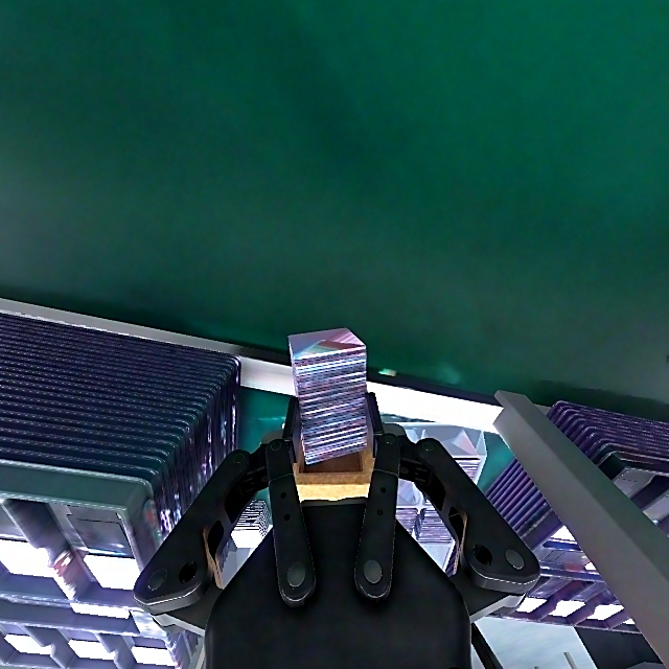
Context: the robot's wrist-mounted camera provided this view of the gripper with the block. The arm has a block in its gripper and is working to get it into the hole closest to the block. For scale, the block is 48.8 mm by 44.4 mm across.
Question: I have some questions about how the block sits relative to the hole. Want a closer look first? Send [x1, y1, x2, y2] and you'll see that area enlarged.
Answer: [230, 260, 480, 510]
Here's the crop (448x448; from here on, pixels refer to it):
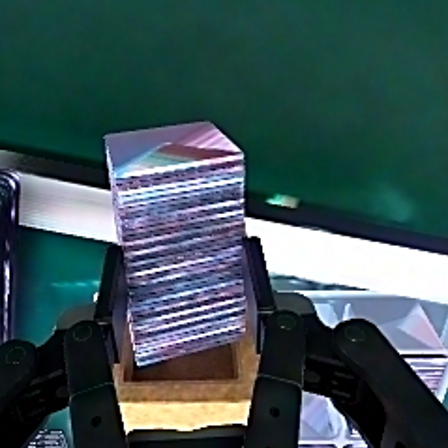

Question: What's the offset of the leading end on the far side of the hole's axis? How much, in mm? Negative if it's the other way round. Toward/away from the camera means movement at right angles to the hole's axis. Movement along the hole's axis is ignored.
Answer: 4.6

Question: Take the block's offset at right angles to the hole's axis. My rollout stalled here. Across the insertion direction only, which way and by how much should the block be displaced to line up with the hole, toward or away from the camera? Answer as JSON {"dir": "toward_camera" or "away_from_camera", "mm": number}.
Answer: {"dir": "toward_camera", "mm": 4.6}

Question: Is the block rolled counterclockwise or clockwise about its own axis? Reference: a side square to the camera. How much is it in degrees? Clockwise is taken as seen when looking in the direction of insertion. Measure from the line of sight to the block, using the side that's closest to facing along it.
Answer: Counterclockwise, 11 deg

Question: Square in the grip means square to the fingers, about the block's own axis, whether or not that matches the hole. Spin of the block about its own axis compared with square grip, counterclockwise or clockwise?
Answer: Counterclockwise

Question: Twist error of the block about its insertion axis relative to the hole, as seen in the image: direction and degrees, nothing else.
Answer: counterclockwise 15°

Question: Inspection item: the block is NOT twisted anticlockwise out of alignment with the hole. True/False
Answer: False

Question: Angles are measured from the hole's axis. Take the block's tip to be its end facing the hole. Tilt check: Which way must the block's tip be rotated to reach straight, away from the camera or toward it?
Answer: The tip must be rotated 7° away from the camera.

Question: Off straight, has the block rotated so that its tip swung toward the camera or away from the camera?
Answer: Toward the camera

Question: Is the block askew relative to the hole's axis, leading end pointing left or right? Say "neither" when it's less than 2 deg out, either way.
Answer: neither

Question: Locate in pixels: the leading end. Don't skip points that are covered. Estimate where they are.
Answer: (181, 316)

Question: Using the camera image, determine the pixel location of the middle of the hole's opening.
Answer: (181, 335)

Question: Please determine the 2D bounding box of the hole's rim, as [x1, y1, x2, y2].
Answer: [122, 296, 239, 382]

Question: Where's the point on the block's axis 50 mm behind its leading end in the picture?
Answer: (174, 225)

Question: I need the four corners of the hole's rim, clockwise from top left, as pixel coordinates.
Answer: (134, 298), (229, 296), (239, 379), (122, 382)

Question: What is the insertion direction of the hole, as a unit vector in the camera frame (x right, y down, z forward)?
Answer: [0.03, 0.90, 0.44]

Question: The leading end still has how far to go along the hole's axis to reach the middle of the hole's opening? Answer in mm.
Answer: 7.0 mm

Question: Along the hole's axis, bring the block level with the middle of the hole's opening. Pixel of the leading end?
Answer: (181, 326)

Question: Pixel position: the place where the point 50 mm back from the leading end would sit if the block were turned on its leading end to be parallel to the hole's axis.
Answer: (176, 233)
